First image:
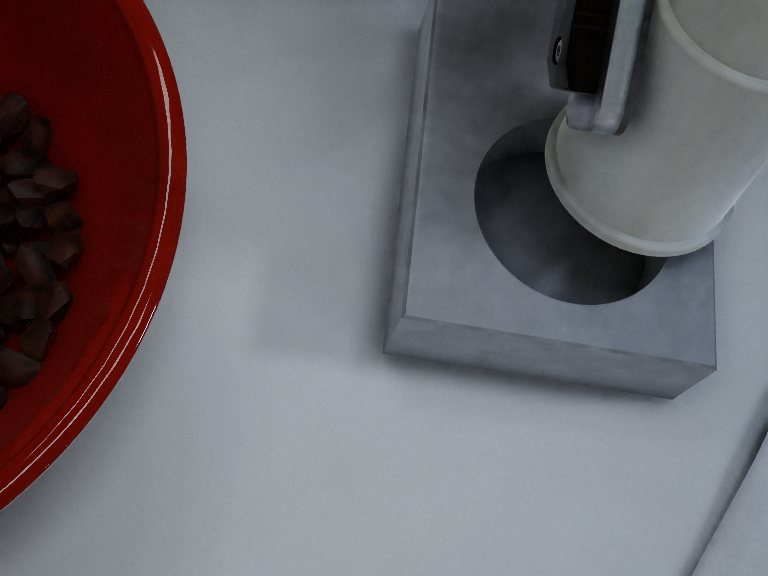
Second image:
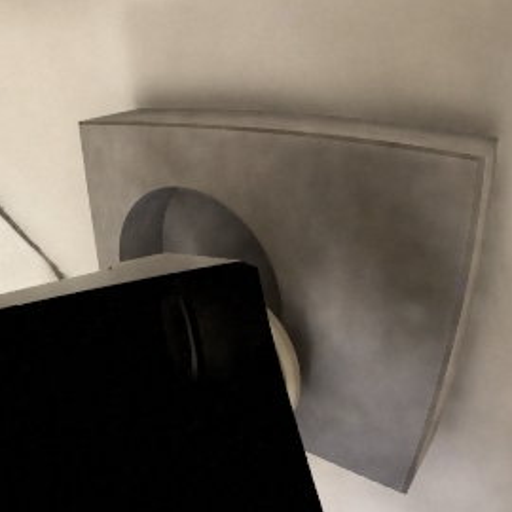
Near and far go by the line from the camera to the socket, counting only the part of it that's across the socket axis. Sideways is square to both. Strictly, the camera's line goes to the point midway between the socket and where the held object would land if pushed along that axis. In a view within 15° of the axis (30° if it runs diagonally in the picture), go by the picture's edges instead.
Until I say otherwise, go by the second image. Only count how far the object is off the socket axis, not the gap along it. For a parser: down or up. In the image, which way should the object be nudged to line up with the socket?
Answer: up
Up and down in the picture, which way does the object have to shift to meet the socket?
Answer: Up
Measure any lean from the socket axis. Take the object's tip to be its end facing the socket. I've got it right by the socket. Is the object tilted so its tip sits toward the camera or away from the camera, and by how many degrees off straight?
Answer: Tip away from the camera, 5°
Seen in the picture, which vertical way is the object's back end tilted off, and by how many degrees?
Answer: Down, 5°
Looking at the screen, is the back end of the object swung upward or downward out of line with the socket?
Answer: downward
